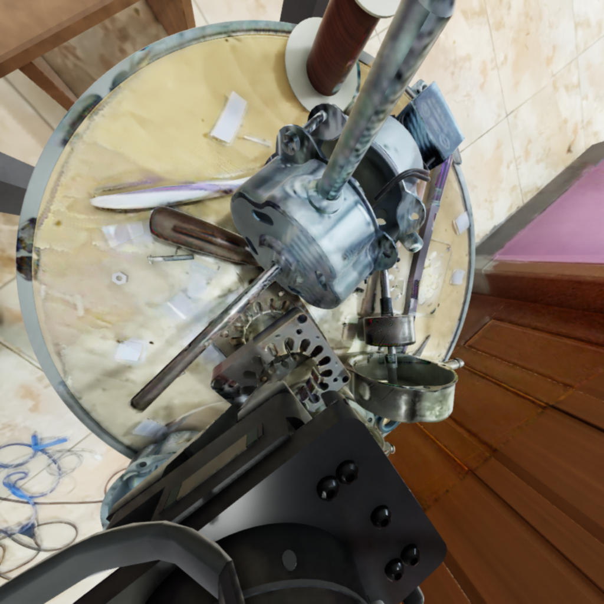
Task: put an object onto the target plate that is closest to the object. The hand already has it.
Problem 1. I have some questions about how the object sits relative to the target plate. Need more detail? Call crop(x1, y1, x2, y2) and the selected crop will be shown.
crop(160, 220, 410, 470)
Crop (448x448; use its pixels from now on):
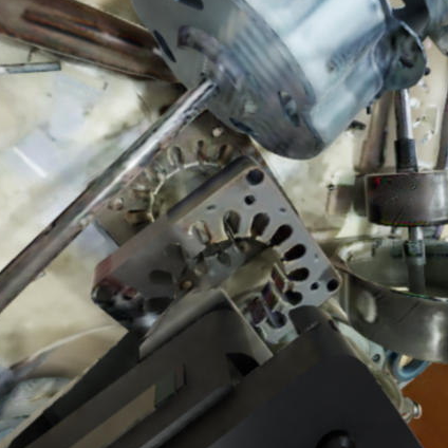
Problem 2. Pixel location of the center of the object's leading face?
(224, 270)
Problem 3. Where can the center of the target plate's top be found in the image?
(201, 211)
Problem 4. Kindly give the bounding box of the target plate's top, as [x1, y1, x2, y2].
[73, 96, 304, 316]
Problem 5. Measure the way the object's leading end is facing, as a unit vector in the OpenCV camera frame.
[-0.32, -0.29, 0.90]
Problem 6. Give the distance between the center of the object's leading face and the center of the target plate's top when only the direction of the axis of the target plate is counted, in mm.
21.2
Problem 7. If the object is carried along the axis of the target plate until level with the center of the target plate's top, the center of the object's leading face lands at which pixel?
(214, 246)
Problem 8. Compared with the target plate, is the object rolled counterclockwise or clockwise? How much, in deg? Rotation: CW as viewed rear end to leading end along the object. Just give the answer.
3° counterclockwise
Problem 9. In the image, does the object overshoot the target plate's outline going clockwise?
No.
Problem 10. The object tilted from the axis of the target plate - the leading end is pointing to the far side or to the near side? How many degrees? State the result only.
5° to the near side
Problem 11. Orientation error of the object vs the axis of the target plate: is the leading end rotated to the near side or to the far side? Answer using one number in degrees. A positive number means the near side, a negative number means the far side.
+5
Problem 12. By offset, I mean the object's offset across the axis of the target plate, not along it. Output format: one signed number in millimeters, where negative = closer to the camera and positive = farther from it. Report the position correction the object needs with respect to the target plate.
-19.2
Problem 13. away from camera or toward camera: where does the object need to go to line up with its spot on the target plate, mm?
toward camera, 19.2 mm
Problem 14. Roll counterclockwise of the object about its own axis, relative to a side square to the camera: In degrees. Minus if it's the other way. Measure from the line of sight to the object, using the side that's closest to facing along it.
+16
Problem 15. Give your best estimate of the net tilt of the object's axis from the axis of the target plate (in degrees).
5
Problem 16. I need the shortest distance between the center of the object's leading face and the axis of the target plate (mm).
19.3
